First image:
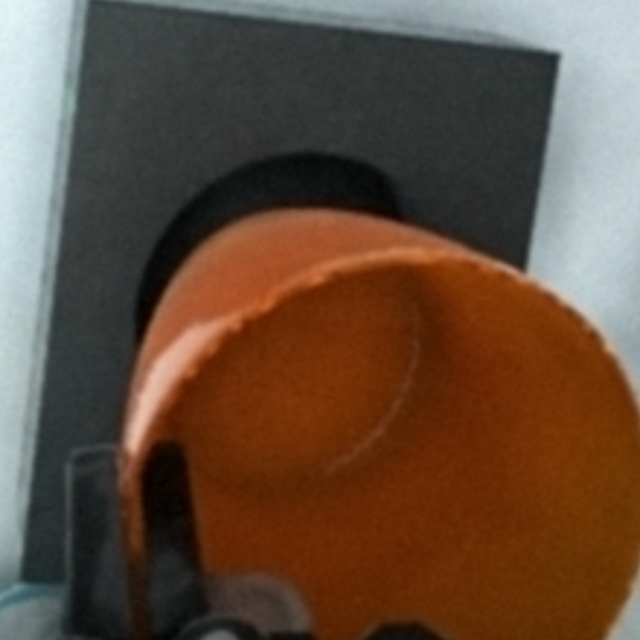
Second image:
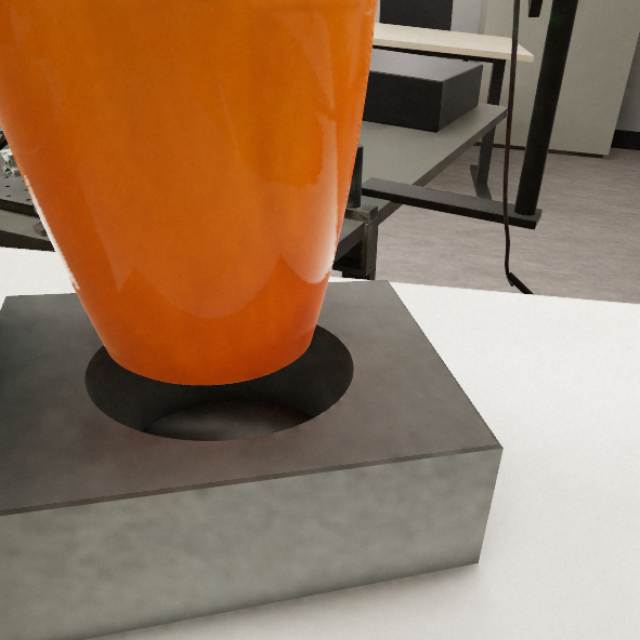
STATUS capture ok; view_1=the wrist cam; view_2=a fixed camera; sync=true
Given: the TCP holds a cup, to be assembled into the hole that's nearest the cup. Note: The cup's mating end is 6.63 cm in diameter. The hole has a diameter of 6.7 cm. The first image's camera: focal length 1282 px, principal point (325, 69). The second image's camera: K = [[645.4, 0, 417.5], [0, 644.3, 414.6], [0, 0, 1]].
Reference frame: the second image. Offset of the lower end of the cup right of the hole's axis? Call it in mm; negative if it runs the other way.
-3
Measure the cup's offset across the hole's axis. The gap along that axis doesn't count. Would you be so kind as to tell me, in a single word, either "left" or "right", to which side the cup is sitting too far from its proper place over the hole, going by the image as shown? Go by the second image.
left
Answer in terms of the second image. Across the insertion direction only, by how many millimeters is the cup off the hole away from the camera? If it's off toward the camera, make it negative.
+4 mm
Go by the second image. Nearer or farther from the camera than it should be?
farther
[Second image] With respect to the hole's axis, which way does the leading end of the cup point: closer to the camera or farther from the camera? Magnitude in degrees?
0°
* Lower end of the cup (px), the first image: (284, 335)
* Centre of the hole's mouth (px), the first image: (301, 314)
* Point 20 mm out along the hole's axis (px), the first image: (325, 349)
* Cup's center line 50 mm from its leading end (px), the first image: (349, 440)
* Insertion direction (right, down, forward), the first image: [-0.24, -0.14, 0.96]
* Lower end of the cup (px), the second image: (213, 335)
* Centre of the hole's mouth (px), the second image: (225, 363)
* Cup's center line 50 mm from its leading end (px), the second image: (193, 132)
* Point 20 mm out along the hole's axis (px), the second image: (219, 293)
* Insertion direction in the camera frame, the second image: [-0.10, 0.82, 0.57]
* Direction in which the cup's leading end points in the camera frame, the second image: [-0.09, 0.82, 0.56]
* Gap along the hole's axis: 6 mm
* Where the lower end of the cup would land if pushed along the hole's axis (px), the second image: (214, 355)
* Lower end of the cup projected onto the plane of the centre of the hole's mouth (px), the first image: (277, 325)
